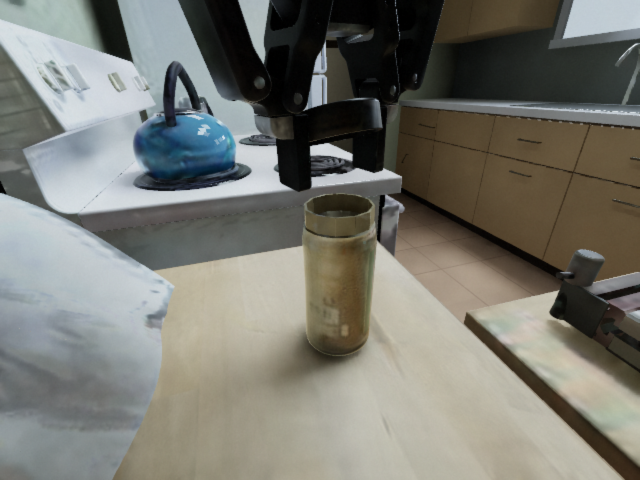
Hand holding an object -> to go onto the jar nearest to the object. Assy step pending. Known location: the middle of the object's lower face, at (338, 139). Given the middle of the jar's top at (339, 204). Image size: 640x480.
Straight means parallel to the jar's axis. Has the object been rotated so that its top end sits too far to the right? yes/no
no
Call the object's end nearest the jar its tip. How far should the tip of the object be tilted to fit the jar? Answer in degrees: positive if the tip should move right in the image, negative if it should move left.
-10°
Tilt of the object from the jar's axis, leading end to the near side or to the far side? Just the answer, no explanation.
near side
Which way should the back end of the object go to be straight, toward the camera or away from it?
Toward the camera, by 11°.
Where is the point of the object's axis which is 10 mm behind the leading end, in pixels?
(334, 120)
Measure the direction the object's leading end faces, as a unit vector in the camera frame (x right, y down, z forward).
[0.18, 0.95, 0.26]
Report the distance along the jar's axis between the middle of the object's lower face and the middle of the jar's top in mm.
38.0 mm
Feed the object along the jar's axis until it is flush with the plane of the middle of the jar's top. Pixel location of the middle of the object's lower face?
(337, 204)
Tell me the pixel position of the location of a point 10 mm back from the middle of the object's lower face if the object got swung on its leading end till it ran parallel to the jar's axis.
(338, 119)
